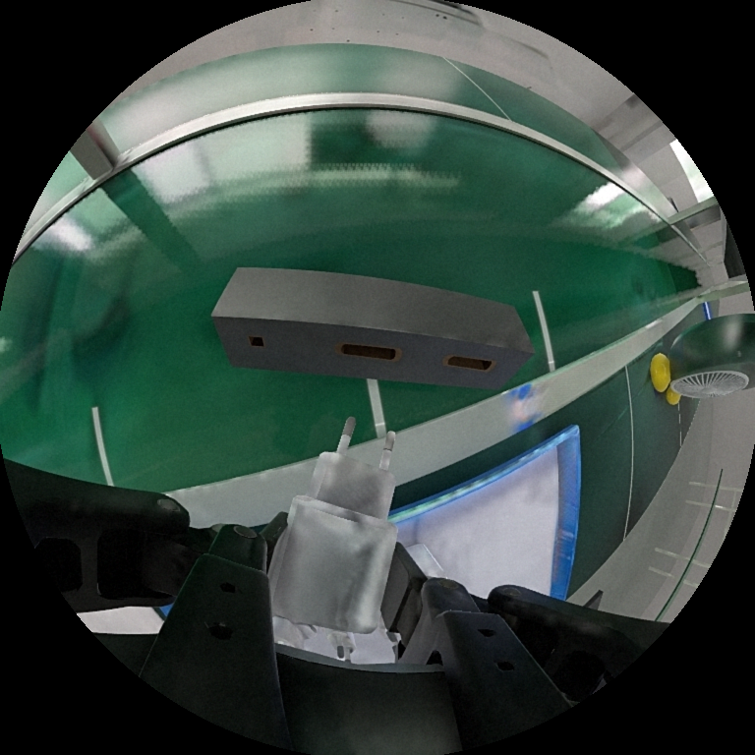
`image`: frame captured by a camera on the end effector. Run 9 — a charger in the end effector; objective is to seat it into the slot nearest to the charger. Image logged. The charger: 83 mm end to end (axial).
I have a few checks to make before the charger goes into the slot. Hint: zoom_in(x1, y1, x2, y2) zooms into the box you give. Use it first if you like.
zoom_in(210, 270, 520, 580)
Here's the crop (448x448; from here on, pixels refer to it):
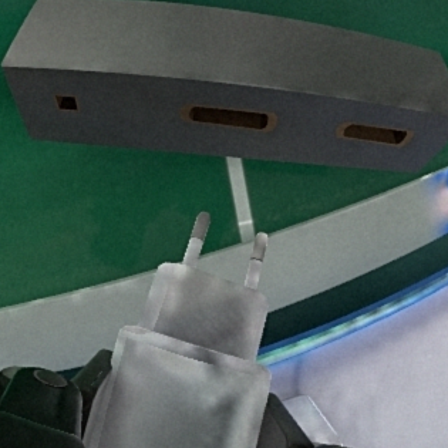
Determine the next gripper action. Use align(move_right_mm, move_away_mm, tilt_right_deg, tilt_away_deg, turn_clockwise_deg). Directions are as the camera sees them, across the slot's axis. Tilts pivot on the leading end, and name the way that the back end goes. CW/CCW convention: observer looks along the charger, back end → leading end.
align(-1.4, -6.6, 15, 2, 0)
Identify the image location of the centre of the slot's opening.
(229, 117)
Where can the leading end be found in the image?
(234, 223)
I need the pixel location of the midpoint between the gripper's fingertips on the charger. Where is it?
(178, 405)
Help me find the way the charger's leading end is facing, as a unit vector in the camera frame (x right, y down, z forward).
[0.24, -0.79, 0.56]
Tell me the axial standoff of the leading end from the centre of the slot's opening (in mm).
34.8 mm
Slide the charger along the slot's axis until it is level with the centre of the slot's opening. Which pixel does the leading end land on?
(233, 129)
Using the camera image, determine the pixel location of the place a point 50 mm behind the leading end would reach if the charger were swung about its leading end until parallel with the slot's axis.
(237, 395)
